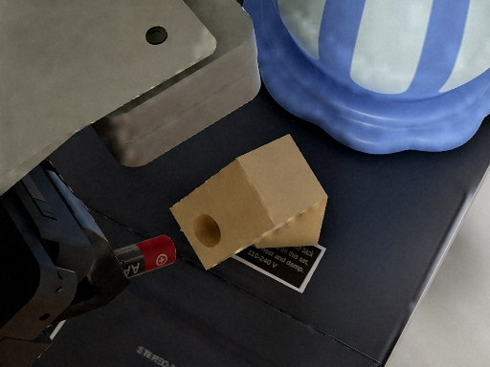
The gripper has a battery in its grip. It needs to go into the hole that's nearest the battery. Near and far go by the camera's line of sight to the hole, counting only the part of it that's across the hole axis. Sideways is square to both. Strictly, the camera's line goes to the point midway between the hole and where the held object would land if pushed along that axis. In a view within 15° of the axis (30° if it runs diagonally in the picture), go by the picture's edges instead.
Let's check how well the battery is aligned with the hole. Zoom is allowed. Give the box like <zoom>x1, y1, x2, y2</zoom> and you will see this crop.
<zoom>80, 160, 250, 330</zoom>
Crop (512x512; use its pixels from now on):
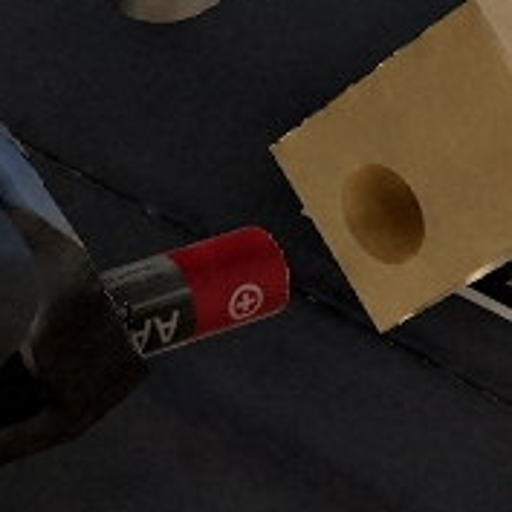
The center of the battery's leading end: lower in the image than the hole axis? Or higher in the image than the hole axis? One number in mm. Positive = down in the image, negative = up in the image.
-0.5
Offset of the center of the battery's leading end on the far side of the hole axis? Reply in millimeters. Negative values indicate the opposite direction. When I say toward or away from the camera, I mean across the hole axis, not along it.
-0.5
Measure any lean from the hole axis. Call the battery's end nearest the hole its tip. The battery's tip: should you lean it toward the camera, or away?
away
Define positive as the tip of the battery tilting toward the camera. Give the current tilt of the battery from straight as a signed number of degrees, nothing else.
11
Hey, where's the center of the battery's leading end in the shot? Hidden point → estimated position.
(275, 265)
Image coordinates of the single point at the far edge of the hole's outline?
(350, 231)
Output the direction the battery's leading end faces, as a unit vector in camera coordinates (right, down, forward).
[0.79, -0.24, 0.56]
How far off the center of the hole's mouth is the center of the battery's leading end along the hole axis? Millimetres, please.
18.6 mm
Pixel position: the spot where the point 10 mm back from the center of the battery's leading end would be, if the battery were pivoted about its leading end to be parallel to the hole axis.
(213, 297)
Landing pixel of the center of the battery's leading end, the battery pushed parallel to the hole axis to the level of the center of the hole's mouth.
(383, 209)
